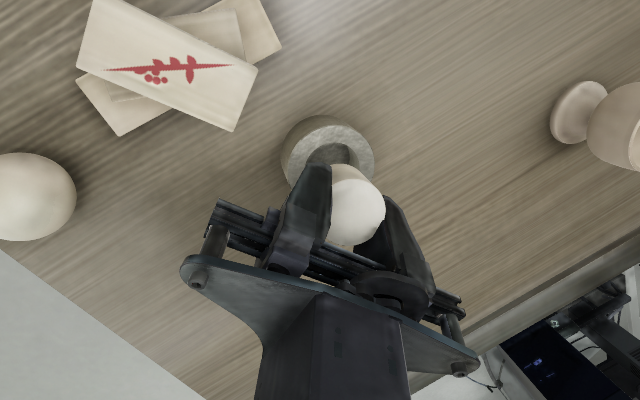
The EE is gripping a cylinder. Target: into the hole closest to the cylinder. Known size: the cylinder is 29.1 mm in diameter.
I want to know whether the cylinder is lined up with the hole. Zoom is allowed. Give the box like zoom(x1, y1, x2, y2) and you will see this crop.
zoom(230, 120, 390, 280)
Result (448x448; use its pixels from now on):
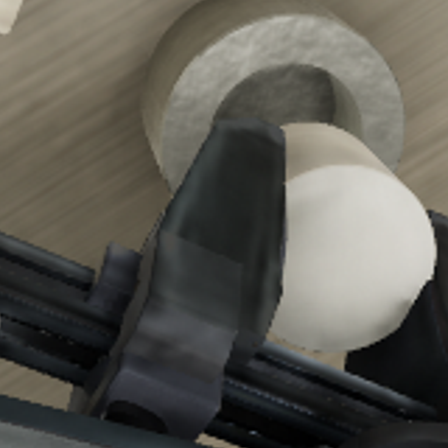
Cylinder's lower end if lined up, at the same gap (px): (316, 180)

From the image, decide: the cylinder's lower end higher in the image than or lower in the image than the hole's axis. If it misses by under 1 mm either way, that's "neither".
Lower

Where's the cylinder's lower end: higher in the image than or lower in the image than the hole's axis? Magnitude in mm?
Lower, 4.3 mm

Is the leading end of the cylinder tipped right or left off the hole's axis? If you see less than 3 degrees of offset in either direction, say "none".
Right
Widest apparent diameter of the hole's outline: 161 px
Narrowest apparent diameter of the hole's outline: 145 px
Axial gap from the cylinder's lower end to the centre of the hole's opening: 20.3 mm
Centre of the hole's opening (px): (286, 141)

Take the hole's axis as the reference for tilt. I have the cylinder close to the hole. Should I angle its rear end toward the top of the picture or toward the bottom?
Bottom

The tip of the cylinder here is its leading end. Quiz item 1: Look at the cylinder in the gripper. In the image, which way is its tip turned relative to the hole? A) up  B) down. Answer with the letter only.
B
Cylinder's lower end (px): (303, 204)
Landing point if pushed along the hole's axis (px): (275, 163)
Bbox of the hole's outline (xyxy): [208, 63, 362, 214]
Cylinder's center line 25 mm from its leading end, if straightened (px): (348, 267)
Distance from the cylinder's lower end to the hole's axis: 4.8 mm
